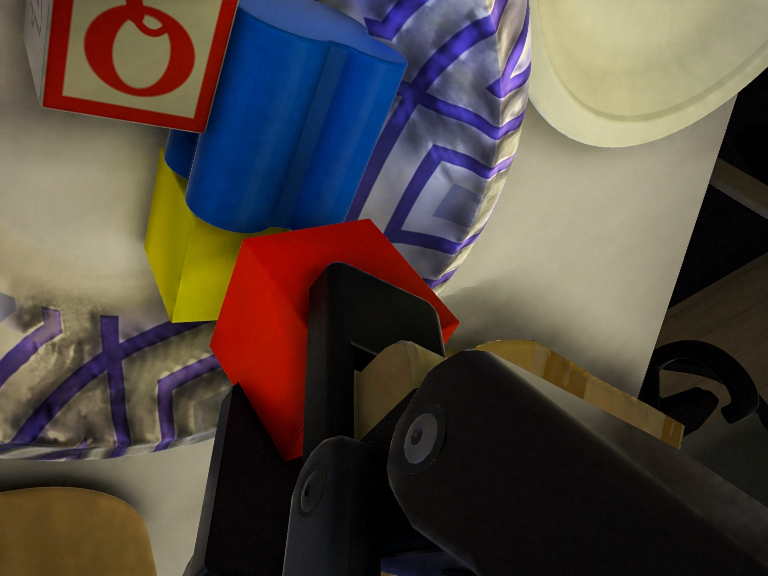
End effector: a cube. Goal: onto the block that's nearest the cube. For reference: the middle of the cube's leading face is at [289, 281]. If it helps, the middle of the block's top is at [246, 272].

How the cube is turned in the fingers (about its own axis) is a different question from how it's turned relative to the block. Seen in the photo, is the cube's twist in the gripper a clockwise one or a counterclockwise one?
It's a counterclockwise twist.

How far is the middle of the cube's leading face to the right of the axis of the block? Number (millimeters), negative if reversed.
7

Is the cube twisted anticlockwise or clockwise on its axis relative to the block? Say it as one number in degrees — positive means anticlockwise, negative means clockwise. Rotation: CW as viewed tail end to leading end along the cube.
2.5

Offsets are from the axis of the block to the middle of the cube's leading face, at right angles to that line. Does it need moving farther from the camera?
Yes.

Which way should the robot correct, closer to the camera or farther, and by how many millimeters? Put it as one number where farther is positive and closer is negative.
+9 mm

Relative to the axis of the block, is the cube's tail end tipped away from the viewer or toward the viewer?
Away

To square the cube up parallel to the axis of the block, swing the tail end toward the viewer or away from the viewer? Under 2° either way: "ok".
Toward

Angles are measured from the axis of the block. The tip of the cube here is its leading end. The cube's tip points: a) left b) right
a

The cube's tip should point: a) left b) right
b

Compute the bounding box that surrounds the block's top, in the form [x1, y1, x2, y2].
[170, 214, 322, 324]

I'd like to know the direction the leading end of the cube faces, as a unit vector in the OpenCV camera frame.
[-0.58, -0.70, 0.42]

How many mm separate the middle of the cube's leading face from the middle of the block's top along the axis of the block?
17 mm

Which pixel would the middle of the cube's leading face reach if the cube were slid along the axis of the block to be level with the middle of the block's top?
[259, 231]

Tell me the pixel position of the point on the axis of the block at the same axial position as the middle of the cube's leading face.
[273, 323]

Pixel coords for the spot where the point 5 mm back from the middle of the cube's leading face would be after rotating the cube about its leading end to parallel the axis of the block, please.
[299, 297]
